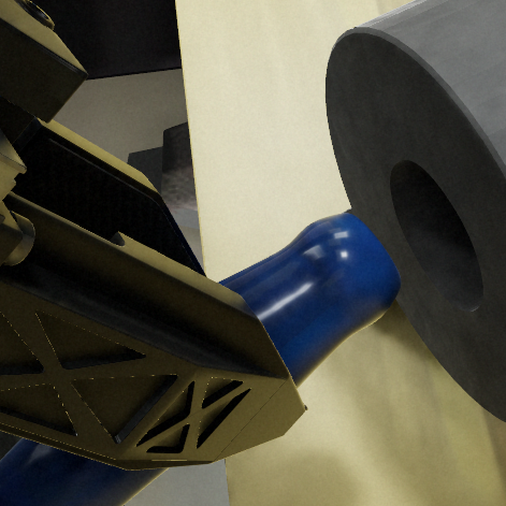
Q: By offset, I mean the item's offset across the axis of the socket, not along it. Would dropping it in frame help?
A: Yes

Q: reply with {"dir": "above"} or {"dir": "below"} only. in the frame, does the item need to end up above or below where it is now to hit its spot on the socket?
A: {"dir": "below"}

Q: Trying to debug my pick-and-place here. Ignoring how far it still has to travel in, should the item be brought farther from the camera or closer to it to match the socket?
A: Farther

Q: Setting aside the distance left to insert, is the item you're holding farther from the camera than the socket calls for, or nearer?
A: Nearer

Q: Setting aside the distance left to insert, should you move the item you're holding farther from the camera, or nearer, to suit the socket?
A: Farther

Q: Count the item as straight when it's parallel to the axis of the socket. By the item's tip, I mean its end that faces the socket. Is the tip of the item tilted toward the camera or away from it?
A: toward

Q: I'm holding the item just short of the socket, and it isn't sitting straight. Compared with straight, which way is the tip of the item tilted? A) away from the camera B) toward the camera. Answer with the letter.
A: B

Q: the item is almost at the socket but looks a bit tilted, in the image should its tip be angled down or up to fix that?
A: its tip should be angled down.

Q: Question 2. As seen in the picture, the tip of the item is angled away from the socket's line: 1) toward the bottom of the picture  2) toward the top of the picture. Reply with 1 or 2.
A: 2

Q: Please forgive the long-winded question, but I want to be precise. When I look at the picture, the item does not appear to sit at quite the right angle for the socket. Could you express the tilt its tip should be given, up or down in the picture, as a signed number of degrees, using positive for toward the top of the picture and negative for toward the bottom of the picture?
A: -9°
